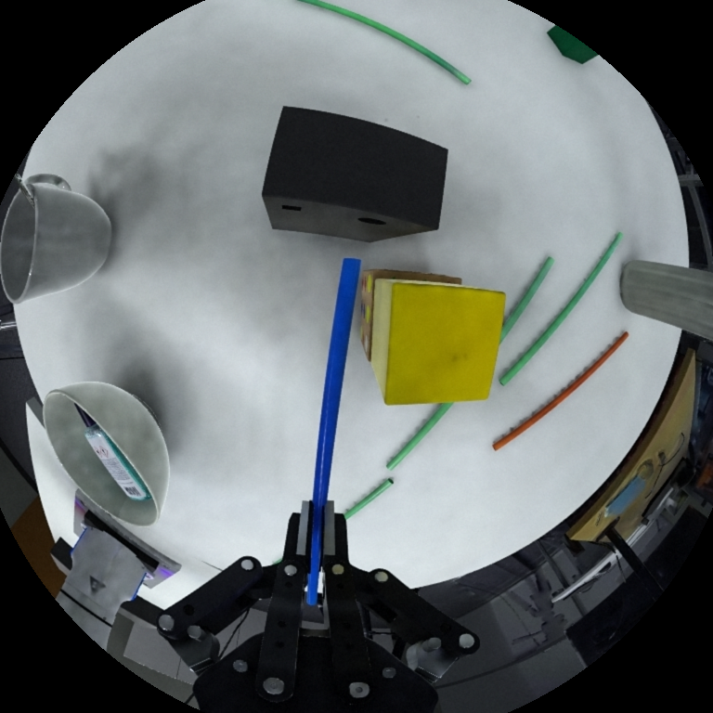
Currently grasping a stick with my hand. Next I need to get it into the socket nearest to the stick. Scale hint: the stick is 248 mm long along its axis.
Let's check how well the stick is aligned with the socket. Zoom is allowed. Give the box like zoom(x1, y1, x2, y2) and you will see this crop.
zoom(310, 200, 440, 330)
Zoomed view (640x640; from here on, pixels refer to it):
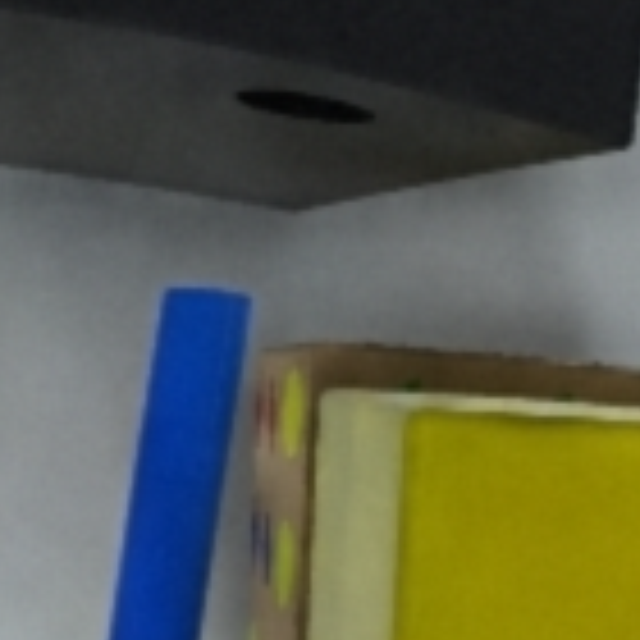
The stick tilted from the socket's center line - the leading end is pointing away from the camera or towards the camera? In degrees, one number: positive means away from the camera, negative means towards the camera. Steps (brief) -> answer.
If it were straight, the stick would be seen about 87° from end-on
It's seen about 79° from end-on
Its tail end leans 87 - 79 = 8° towards the camera, so its leading end points away from the camera
=> 8
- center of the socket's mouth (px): [304, 106]
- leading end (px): [207, 293]
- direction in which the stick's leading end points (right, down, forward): [0.14, -0.98, -0.16]
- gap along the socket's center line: 18.5 mm
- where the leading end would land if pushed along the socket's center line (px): [239, 93]
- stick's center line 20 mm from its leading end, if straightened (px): [175, 514]
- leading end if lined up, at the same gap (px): [273, 304]
